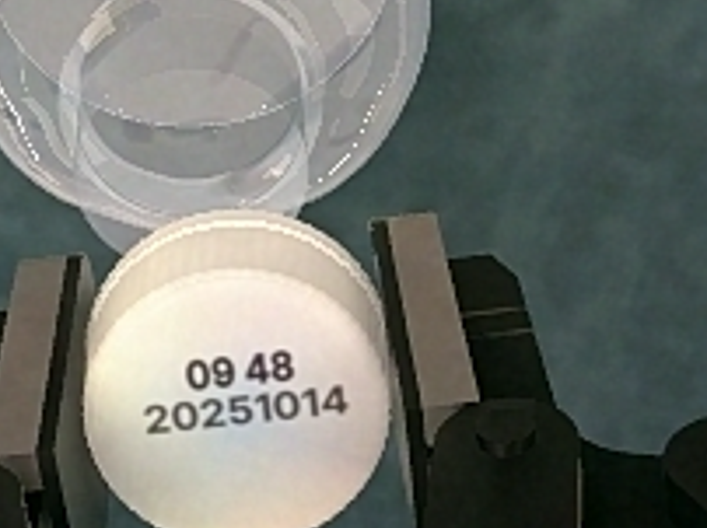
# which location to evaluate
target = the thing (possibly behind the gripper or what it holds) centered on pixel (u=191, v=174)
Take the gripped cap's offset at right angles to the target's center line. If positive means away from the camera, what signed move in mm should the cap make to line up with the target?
-10.7 mm
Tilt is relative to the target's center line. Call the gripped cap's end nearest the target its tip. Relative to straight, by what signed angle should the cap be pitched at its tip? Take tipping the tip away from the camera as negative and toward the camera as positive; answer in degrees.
+10°
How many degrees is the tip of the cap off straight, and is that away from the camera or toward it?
10°, away from the camera
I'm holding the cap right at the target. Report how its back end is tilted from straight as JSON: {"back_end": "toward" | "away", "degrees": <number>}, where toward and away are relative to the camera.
{"back_end": "toward", "degrees": 10}
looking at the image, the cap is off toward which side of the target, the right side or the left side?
the right side
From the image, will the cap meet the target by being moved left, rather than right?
Yes
